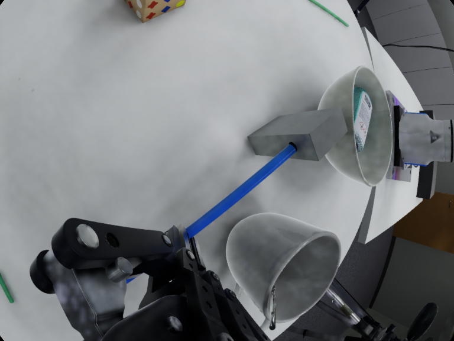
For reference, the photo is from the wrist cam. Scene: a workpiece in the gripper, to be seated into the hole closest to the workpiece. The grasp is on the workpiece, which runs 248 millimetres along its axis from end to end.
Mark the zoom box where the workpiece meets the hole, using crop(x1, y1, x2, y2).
crop(230, 110, 330, 210)
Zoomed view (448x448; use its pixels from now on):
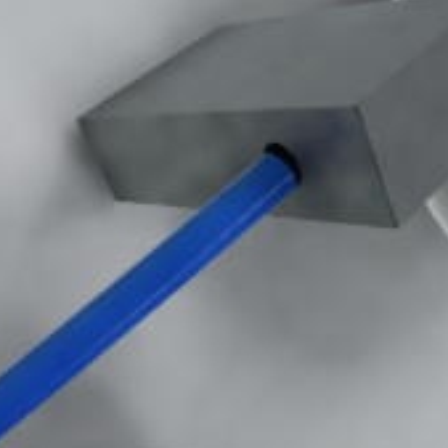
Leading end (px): (280, 171)
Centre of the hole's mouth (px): (282, 165)
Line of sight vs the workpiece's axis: 63 degrees
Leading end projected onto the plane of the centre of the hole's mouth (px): (288, 164)
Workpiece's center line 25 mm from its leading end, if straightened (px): (185, 247)
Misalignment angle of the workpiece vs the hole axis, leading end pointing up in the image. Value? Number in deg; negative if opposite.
1
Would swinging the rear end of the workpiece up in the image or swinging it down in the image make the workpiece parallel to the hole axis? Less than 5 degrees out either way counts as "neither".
neither
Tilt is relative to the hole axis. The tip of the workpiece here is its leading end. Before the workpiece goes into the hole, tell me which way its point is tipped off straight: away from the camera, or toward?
Toward
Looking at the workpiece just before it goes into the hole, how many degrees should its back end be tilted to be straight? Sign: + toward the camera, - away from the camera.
+10°
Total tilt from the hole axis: 10 degrees
